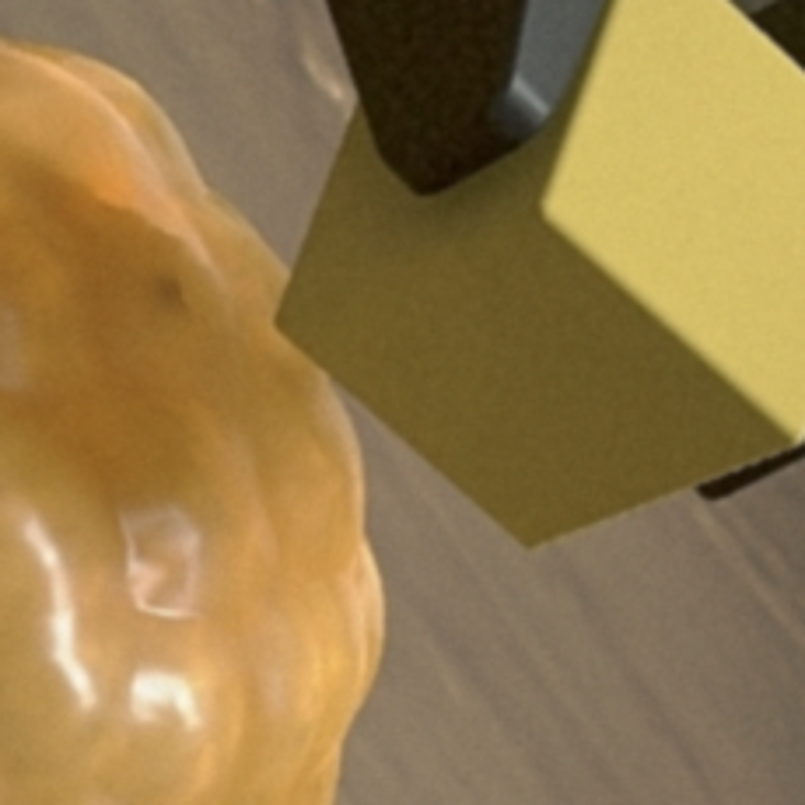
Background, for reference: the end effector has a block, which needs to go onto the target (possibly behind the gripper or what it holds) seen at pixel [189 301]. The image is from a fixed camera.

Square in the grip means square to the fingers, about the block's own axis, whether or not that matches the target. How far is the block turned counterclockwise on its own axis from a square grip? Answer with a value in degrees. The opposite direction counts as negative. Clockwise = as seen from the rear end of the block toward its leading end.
6

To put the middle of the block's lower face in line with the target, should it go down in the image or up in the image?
Up

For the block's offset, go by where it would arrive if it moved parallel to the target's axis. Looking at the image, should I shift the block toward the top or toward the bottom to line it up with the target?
Shift it toward the top of the image.

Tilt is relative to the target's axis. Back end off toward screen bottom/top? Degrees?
Toward screen bottom, 3°

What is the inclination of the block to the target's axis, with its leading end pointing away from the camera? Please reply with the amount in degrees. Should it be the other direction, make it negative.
7

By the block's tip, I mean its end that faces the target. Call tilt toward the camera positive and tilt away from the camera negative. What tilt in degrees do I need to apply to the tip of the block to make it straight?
+7°

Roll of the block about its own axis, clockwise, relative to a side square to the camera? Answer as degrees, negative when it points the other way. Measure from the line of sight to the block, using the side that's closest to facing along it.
-35
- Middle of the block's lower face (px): (451, 299)
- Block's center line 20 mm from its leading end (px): (672, 203)
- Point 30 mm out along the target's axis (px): (523, 119)
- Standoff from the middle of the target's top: 19.2 mm
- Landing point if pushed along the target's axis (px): (238, 411)
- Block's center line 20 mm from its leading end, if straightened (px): (683, 176)
